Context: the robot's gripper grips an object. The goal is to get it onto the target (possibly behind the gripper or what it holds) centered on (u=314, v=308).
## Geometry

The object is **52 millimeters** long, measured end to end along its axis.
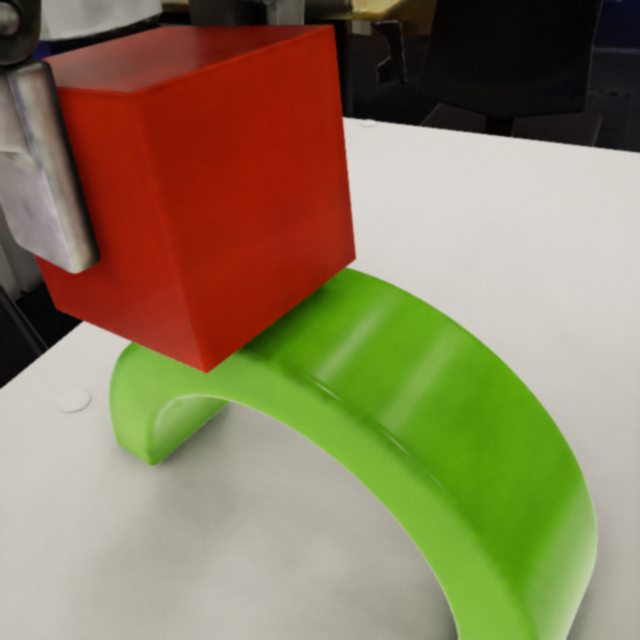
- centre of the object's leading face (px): [208, 284]
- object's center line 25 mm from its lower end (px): [184, 182]
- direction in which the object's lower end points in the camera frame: [0.11, 0.83, 0.54]
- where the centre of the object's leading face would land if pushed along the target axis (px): [211, 299]
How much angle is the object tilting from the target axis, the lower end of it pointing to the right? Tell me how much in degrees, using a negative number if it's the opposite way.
4
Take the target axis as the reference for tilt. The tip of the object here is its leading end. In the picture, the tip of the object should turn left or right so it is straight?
left
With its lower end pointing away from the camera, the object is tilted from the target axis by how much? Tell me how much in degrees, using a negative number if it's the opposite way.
-4
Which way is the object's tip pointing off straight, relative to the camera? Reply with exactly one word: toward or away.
toward
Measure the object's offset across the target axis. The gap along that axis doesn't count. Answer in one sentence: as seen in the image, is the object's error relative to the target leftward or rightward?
Its error is leftward.
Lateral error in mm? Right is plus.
-23.8 mm
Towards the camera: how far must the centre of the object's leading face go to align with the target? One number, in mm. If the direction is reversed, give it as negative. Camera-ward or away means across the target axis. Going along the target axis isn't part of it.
8.3
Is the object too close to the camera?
No.
